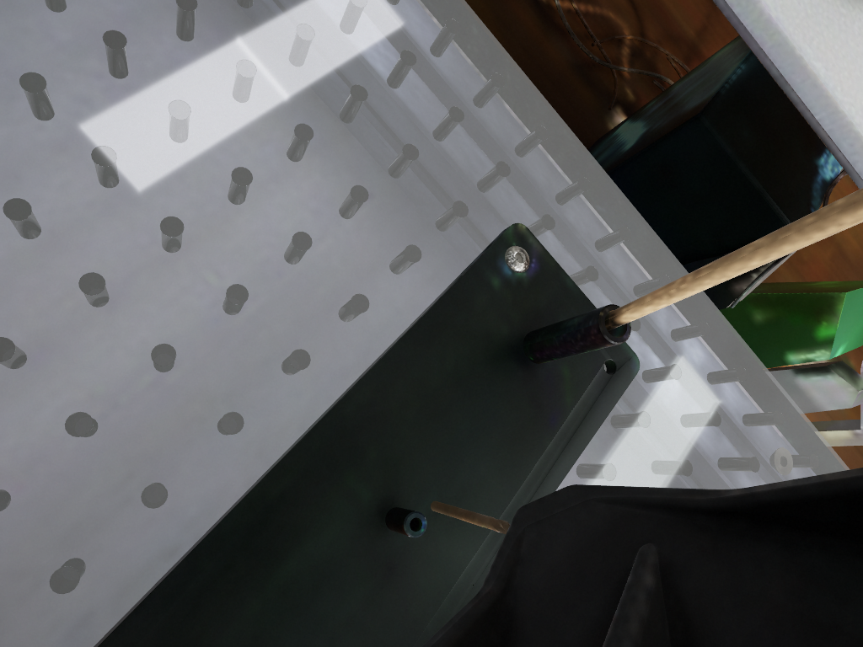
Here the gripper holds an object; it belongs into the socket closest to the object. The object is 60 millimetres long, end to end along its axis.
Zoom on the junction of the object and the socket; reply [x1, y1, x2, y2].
[360, 450, 480, 570]
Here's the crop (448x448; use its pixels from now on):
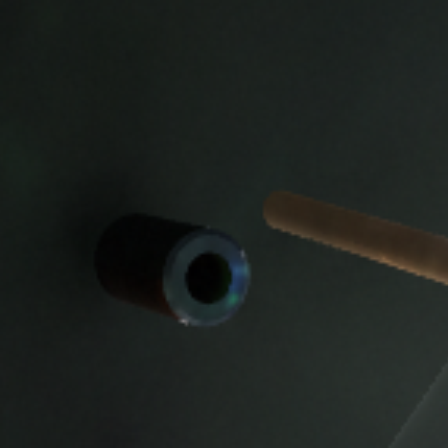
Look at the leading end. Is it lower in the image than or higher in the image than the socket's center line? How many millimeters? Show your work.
Leading end at (277, 208), socket at (208, 278)
Gap along the axis ≈ 15.7 mm
Pushed straight in, it lands at (186, 191)
Its miss has a component of 79.4 px toward the top of the picture
Scale that way ≈ 15.23 px/mm
Offset = 79.4 / 15.23 = 5.2 mm
Answer: higher, 5.2 mm
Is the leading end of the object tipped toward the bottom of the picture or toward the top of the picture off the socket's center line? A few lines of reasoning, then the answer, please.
Leading end at (277, 208)
20 mm back along its center line: (426, 254)
If it were straight, that would be at (425, 235)
The difference has a component of 18.7 px toward the bottom of the picture
At about 19.14 px/mm, that's 18.7 / 19.14 = 1.0 mm
Its tail end leans asin(1.0 / 20) = 3° that way, so its leading end points toward the top of the picture
Answer: up
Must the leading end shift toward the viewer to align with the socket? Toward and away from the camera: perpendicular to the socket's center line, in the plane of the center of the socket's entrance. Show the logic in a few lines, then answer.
Leading end at (277, 208), socket at (208, 278)
Gap along the axis ≈ 15.7 mm
Pushed straight in, it lands at (186, 191)
Its miss has a component of 40.1 px toward the viewer
Scale that way ≈ 13.44 px/mm
Offset = 40.1 / 13.44 = 3.0 mm
Answer: no
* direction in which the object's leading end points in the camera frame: [-0.40, 0.15, 0.90]
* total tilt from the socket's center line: 3°
